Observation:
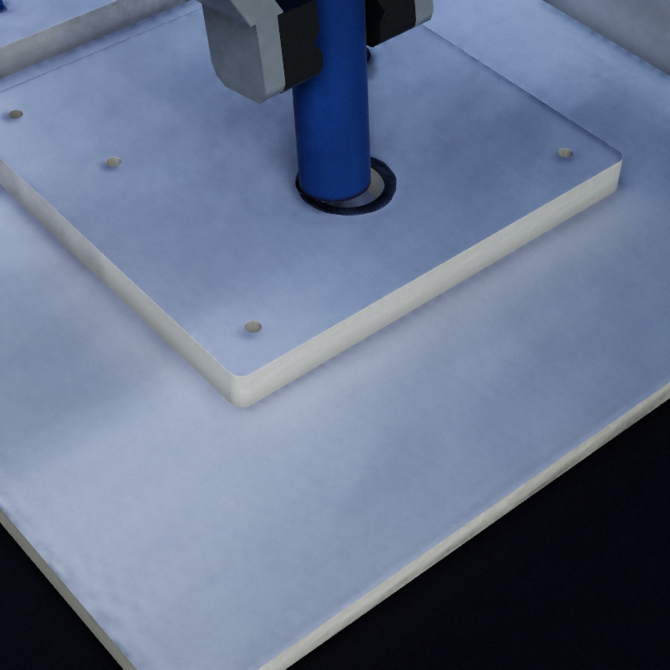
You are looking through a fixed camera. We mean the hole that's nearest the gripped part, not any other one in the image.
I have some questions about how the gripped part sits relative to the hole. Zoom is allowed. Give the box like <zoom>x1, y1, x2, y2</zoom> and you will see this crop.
<zoom>190, 0, 520, 330</zoom>
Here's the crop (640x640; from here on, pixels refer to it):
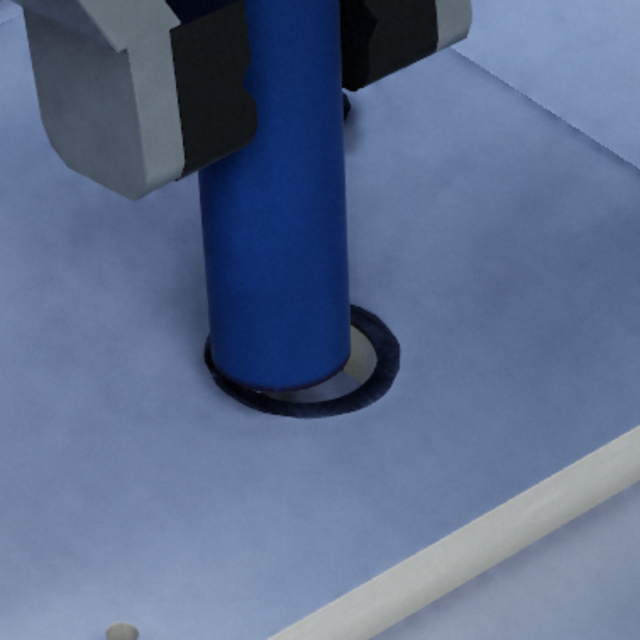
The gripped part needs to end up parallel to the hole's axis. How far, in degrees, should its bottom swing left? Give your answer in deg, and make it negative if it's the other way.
3.9
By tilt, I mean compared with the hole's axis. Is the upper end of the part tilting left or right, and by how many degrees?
Left, 3.9 degrees
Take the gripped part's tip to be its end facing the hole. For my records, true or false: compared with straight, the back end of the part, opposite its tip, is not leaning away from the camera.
False
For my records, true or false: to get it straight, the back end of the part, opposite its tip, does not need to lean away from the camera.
True
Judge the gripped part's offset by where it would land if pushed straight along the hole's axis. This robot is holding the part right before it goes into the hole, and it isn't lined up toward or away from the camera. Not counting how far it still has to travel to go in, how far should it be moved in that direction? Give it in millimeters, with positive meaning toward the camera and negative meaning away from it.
-4.5 mm
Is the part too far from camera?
No
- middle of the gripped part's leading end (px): (281, 354)
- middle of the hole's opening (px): (302, 354)
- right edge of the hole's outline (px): (377, 356)
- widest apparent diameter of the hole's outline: 149 px
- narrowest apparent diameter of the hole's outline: 94 px
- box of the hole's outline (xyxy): [228, 308, 376, 402]
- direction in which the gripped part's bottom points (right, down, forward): [0.05, 0.74, 0.67]
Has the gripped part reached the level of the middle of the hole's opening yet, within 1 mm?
no
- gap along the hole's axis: 3.5 mm
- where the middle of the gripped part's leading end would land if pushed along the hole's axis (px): (280, 378)
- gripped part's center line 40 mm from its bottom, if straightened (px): (290, 47)
